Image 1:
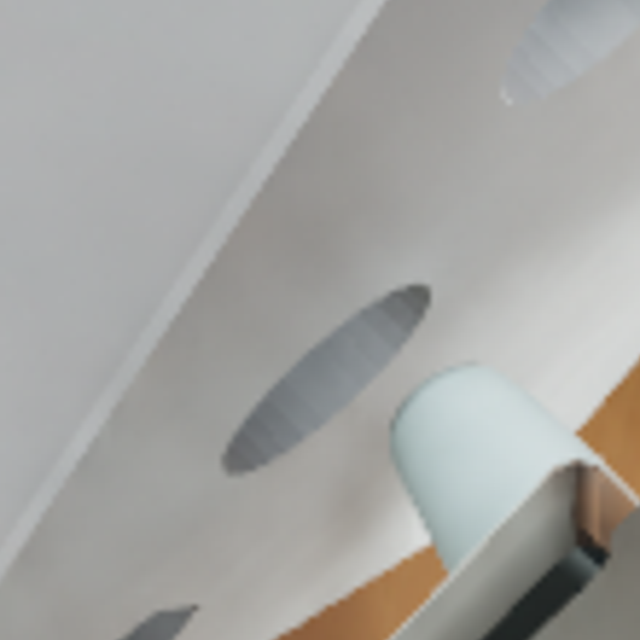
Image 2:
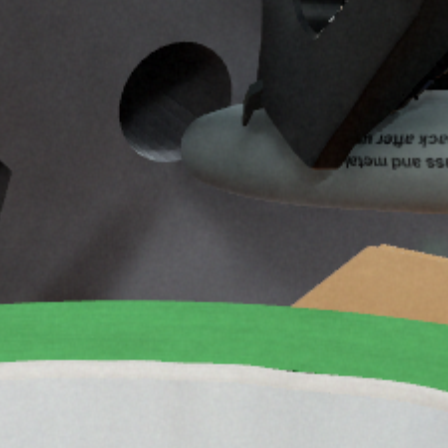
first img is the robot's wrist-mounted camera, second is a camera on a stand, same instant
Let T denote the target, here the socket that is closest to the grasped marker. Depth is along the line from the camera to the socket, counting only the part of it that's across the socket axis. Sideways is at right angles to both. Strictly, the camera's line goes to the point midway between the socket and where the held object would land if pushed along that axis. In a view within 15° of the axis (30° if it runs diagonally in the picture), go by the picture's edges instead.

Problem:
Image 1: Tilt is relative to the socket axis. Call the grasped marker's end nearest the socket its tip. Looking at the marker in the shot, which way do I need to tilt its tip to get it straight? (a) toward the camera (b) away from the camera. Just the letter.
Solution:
a
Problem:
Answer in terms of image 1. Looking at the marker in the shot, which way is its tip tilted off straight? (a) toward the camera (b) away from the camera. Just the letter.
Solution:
b
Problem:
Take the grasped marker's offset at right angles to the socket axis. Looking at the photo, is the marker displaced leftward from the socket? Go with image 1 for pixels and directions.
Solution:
No
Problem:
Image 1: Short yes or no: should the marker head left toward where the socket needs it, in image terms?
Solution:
Yes
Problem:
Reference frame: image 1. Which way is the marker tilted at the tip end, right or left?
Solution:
Right
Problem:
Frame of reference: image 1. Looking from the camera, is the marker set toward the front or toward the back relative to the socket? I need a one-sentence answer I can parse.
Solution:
It is set toward the back.
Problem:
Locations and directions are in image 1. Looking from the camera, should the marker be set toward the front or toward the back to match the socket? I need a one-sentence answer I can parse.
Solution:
It should be set toward the front.
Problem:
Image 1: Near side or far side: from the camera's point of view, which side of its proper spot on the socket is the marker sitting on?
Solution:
Far side
